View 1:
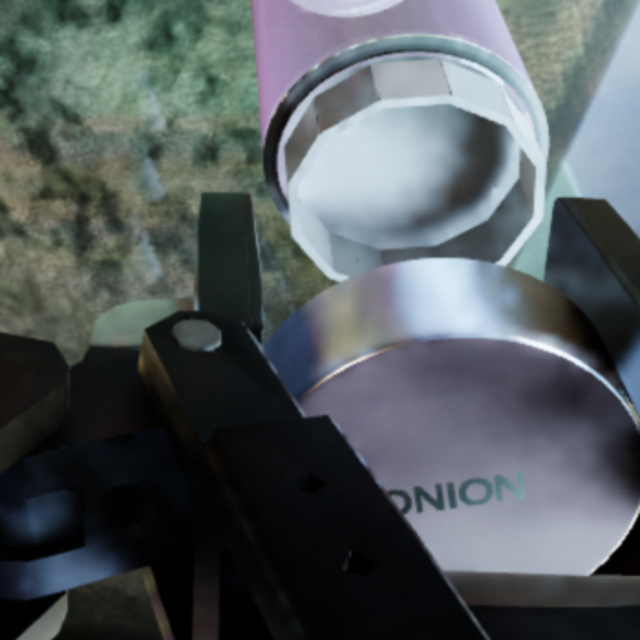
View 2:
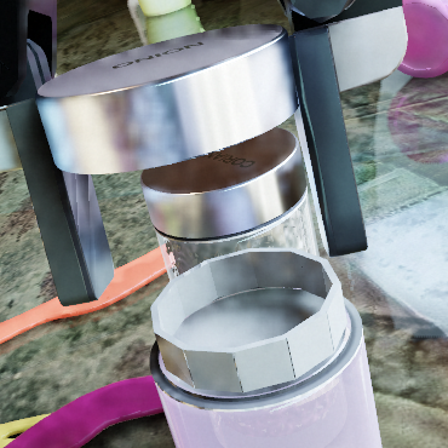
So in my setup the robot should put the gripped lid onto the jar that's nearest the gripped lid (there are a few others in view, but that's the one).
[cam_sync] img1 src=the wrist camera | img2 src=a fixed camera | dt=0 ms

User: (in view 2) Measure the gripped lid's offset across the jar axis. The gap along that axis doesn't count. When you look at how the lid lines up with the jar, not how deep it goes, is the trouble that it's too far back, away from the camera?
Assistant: No
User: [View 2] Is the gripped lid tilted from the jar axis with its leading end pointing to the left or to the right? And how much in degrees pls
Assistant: 1° left
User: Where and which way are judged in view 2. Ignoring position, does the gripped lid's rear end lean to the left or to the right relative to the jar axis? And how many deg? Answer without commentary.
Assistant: 1° right
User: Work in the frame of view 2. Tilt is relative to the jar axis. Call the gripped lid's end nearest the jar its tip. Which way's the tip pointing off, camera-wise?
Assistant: Toward the camera.
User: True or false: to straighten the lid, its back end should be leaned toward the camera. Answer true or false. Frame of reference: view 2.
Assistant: true
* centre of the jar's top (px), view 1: (416, 201)
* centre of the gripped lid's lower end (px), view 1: (427, 407)
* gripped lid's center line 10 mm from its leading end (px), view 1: (444, 474)
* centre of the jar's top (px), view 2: (241, 295)
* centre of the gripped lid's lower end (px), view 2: (175, 129)
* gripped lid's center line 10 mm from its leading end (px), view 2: (161, 72)
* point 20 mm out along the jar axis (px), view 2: (219, 204)
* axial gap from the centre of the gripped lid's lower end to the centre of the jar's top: 36.2 mm
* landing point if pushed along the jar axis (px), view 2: (220, 302)
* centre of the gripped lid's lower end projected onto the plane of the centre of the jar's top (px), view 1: (385, 207)
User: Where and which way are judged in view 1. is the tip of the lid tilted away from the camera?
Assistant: yes
